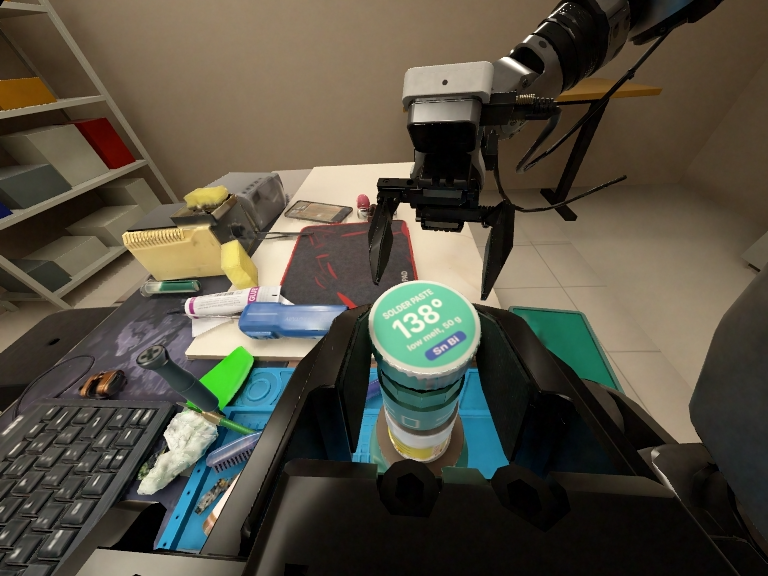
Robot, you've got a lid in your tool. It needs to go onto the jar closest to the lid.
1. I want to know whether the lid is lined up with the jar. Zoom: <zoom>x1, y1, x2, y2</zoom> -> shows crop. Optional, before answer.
<zoom>340, 250, 530, 440</zoom>
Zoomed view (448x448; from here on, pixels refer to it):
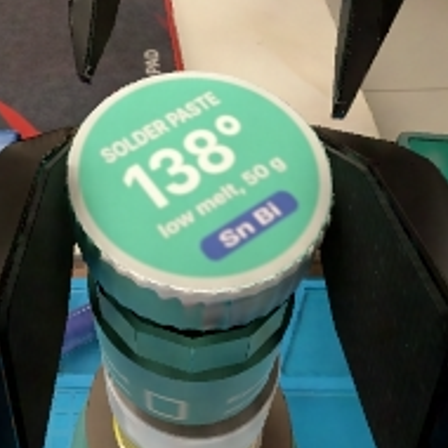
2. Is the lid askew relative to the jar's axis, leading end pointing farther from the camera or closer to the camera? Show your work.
If it were straight, the lid would be seen about 35° from end-on
It's seen about 31° from end-on
Its upper end leans 35 - 31 = 4° closer to the camera, so its leading end points farther from the camera
Answer: farther
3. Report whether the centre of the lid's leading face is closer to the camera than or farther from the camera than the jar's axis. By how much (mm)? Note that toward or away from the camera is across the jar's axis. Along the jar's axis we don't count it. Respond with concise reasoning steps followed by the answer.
Leading end at (192, 209), jar at (190, 246)
Gap along the axis ≈ 5.4 mm
Pushed straight on, it lands at (191, 228)
Its miss has a component of 18.0 px farther from the camera
Scale that way ≈ 5.36 px/mm
Offset = 18.0 / 5.36 = 3.4 mm
Answer: farther, 3.4 mm
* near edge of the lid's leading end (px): (185, 330)
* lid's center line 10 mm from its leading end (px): (195, 173)
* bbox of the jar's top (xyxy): [89, 166, 295, 349]
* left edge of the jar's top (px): (90, 236)
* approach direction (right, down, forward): [0.07, 0.72, 0.69]
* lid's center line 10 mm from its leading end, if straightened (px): (195, 168)
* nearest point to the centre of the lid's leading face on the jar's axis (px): (191, 227)
